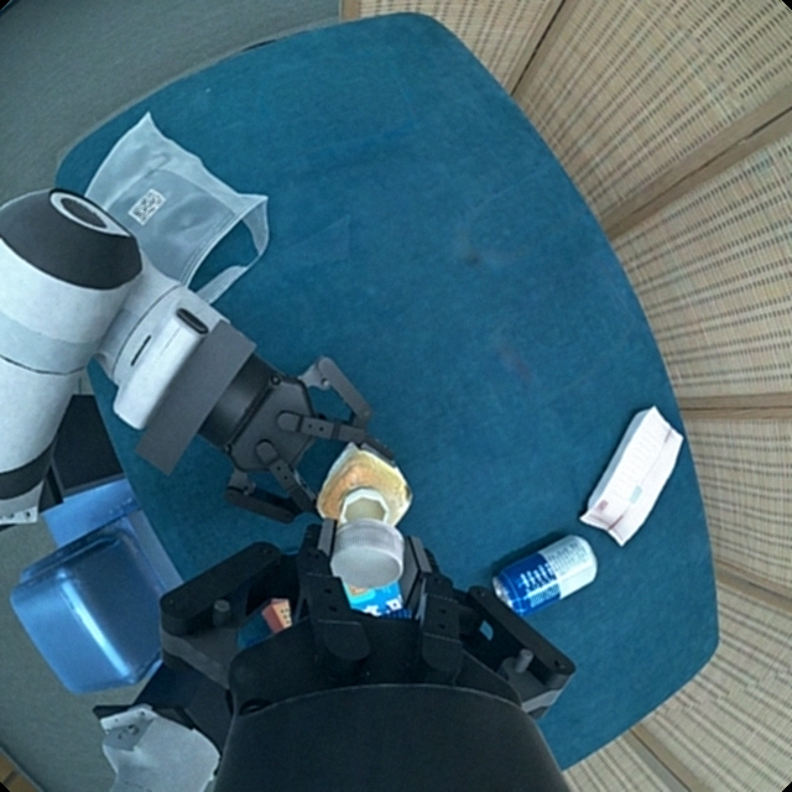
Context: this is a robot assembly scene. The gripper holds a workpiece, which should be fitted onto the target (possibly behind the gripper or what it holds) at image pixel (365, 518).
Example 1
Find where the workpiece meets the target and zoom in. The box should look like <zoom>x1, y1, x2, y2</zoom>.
<zoom>300, 460, 440, 600</zoom>
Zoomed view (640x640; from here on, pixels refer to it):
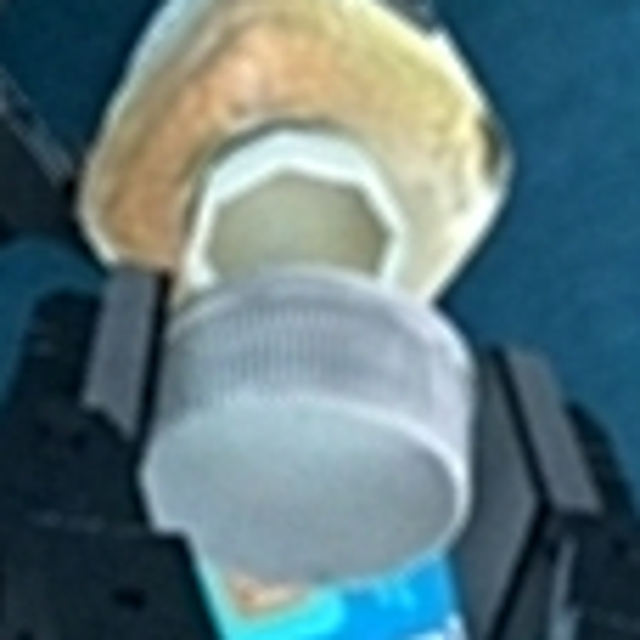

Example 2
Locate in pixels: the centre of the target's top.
[299, 265]

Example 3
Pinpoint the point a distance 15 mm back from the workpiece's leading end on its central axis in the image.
[301, 483]

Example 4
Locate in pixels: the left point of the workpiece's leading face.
[147, 374]

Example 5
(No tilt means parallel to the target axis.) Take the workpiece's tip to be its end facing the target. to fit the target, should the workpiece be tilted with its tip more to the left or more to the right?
left

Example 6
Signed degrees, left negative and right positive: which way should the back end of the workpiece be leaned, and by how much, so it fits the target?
+7°

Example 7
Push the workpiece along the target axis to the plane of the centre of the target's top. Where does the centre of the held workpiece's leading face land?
[300, 267]

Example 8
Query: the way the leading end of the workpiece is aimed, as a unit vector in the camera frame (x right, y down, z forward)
[0.01, -0.45, 0.89]

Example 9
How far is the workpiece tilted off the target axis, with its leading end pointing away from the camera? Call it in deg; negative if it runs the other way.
-28

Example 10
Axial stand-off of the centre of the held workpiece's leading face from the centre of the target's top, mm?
Unclear from this far: roughly 31 to 56 mm. A closer look would settle it.

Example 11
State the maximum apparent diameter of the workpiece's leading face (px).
327 px

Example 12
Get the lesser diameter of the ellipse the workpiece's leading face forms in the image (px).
212 px

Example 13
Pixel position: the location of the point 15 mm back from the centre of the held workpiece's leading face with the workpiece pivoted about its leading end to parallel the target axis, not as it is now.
[314, 429]

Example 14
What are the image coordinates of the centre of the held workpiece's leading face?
[309, 379]
